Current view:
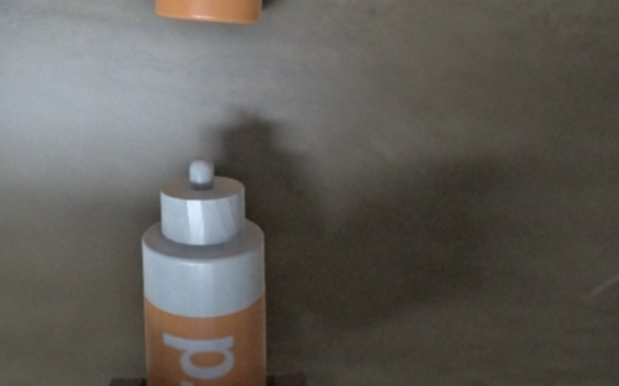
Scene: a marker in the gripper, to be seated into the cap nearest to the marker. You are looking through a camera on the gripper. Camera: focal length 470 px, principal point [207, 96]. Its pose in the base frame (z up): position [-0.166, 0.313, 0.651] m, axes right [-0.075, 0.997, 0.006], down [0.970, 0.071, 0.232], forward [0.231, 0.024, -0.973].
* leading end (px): [201, 156]
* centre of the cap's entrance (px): [207, 17]
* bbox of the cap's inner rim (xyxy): [163, 13, 252, 22]
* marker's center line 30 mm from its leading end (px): [206, 346]
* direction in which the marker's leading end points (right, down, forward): [-0.02, -0.99, -0.10]
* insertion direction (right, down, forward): [0.07, -0.97, -0.23]
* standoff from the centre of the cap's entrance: 20.0 mm
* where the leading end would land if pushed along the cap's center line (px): [211, 21]
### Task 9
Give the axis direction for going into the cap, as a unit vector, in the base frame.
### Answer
[-1.00, 0.00, 0.00]
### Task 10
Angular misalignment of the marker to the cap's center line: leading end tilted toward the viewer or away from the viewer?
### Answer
away
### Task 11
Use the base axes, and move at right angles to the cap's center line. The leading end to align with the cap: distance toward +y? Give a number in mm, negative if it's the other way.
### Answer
-0.5
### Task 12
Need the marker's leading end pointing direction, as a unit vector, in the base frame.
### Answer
[-0.99, -0.10, -0.13]
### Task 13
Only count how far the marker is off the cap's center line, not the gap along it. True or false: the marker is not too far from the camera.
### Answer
True
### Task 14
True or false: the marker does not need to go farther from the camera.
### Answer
False
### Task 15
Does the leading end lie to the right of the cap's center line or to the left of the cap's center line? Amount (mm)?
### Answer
right, 0.6 mm
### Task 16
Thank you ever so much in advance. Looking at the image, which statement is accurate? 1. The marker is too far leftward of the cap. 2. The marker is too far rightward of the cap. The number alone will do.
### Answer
2
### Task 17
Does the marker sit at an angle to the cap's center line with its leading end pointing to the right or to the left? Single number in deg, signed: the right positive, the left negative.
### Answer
-6
